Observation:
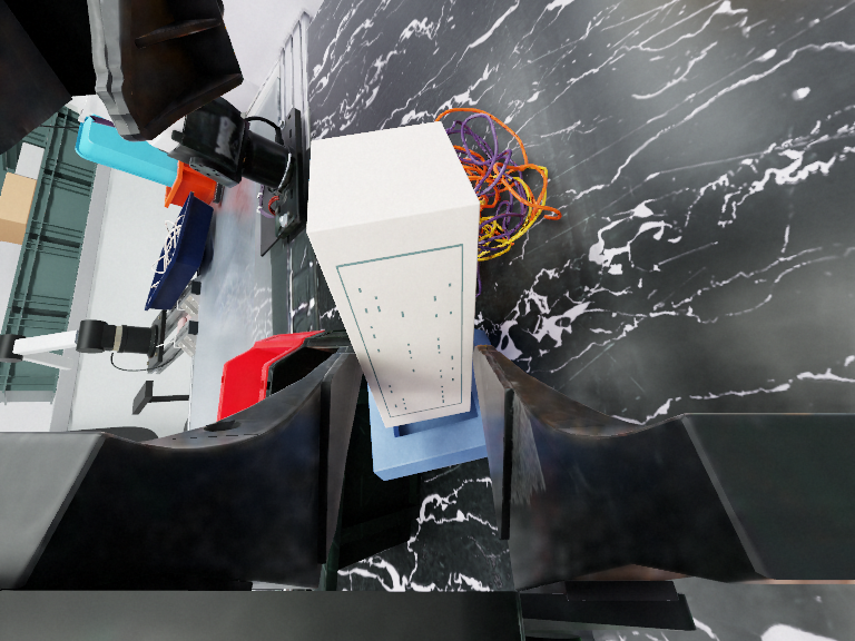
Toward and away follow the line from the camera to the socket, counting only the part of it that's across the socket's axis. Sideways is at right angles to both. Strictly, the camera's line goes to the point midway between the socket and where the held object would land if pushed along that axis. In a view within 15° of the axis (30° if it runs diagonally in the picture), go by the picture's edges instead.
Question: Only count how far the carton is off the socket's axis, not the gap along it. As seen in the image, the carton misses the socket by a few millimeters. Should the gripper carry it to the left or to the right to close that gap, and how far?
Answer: To the right, 2 mm
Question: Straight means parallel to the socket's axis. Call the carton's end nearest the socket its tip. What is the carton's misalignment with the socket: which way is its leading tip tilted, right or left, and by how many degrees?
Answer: Left, 8 degrees
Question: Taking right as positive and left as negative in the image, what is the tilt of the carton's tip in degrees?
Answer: -8°
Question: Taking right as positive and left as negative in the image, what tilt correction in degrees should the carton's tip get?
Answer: 8°
